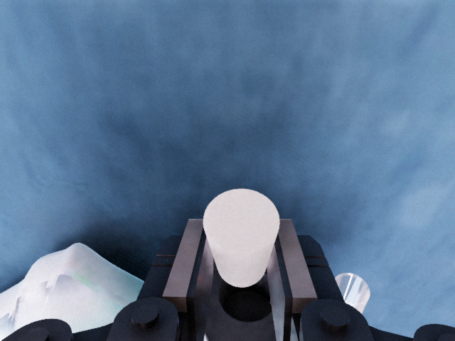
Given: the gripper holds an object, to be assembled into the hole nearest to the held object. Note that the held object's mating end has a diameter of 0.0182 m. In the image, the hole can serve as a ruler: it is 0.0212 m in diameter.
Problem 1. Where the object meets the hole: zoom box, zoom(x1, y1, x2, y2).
zoom(110, 101, 350, 341)
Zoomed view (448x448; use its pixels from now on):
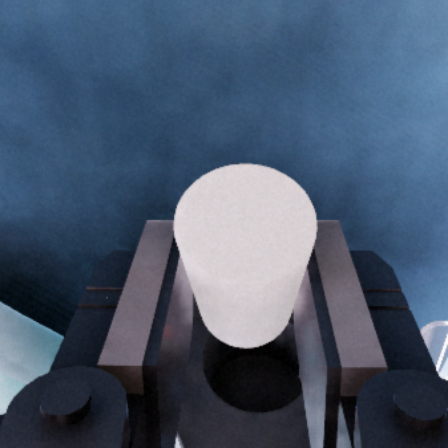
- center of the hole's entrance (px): (257, 358)
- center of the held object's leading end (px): (245, 303)
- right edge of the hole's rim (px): (312, 359)
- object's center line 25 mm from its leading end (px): (245, 227)
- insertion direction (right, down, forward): [0.03, 0.77, 0.63]
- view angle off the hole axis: 30°
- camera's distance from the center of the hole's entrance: 13.0 cm
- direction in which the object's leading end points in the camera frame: [0.04, 0.65, 0.76]
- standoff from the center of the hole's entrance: 20.4 mm
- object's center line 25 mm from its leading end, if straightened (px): (244, 202)
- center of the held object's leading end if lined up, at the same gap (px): (257, 295)

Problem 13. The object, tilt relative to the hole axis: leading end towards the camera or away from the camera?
away

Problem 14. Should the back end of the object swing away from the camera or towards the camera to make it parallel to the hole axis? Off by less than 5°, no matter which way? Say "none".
away

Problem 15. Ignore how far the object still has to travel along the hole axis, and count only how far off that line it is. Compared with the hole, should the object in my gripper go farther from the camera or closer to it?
It should go farther from the camera.

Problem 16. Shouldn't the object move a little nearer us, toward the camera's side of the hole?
No
